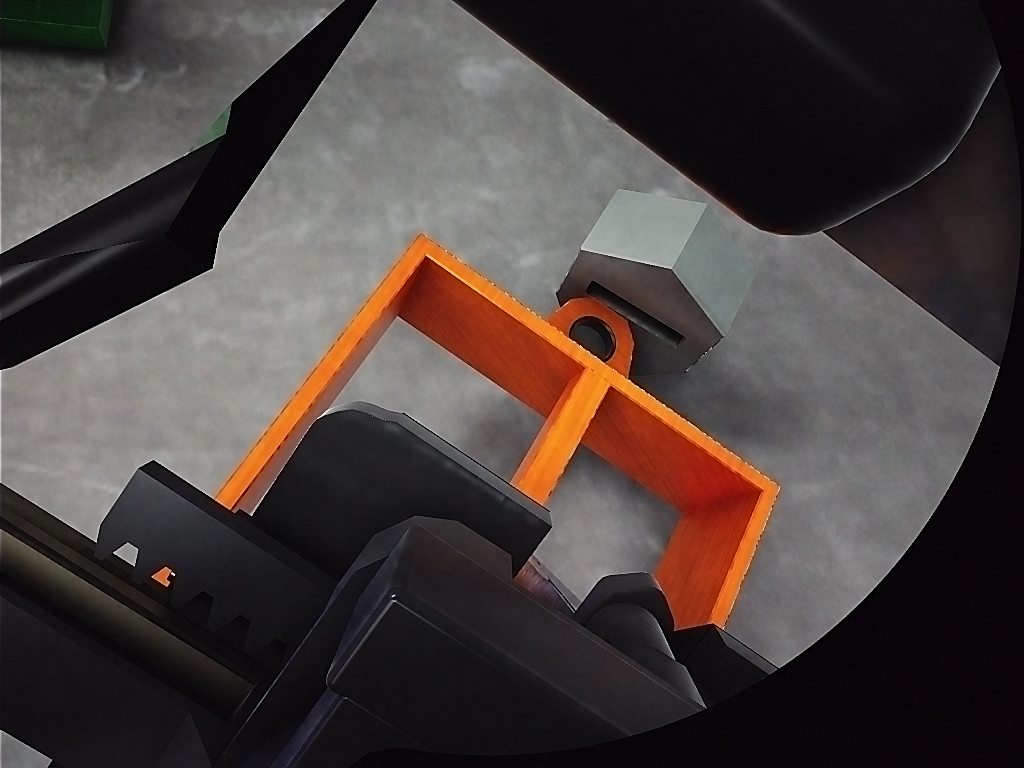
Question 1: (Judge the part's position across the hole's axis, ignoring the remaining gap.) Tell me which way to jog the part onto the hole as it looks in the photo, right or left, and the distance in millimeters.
Right, 7.2 millimeters
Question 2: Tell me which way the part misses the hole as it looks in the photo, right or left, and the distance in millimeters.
Left, 7.2 millimeters
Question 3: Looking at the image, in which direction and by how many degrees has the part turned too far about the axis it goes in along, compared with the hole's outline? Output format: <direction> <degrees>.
clockwise 7
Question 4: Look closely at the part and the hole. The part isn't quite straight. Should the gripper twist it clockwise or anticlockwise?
anticlockwise
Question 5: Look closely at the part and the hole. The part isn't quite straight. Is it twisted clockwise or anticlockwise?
clockwise
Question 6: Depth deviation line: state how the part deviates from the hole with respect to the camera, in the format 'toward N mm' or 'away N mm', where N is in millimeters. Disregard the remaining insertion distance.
away 4.3 mm
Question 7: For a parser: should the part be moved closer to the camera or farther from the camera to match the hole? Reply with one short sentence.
It should be moved closer to the camera.
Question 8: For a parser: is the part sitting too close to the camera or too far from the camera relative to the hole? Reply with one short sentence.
It is too far from the camera.
